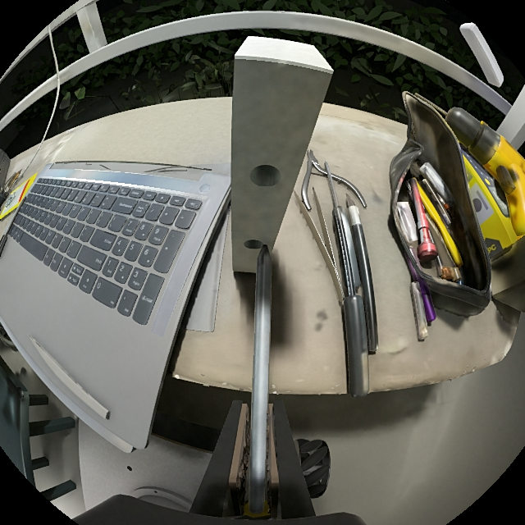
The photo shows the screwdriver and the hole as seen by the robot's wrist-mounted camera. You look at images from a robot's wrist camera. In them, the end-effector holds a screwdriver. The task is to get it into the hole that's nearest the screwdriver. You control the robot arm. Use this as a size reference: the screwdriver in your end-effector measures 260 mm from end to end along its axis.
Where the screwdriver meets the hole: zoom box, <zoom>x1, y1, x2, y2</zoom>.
<zoom>210, 210, 310, 310</zoom>
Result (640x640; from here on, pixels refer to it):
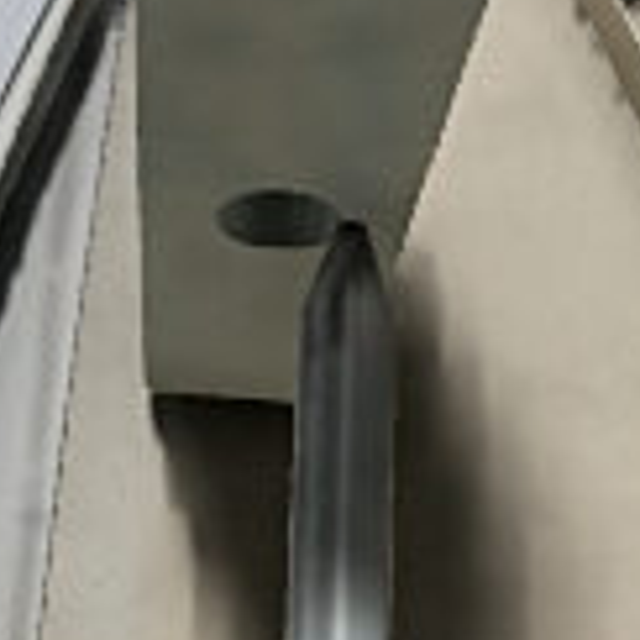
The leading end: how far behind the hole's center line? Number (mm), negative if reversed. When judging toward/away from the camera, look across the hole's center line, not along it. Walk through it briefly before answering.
Leading end at (350, 218), hole at (279, 221)
Gap along the axis ≈ 0.8 mm
Pushed straight in, it lands at (350, 211)
Its miss has a component of 14.5 px toward the viewer
Scale that way ≈ 5.52 px/mm
Offset = 14.5 / 5.52 = 2.6 mm
Final answer: -2.6
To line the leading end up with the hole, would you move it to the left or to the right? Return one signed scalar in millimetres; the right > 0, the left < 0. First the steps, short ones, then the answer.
Leading end at (350, 218), hole at (279, 221)
Gap along the axis ≈ 0.8 mm
Pushed straight in, it lands at (350, 211)
Its miss has a component of 71.0 px to the right
Scale that way ≈ 11.82 px/mm
Offset = 71.0 / 11.82 = 6.0 mm
Final answer: -6.0
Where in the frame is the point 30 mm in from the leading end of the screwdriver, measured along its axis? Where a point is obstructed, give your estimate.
(339, 571)
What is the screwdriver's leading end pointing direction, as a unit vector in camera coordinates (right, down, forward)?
[0.03, -0.92, 0.39]
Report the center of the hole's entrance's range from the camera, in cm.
12.1 cm
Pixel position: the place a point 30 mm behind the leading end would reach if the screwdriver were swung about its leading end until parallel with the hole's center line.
(335, 570)
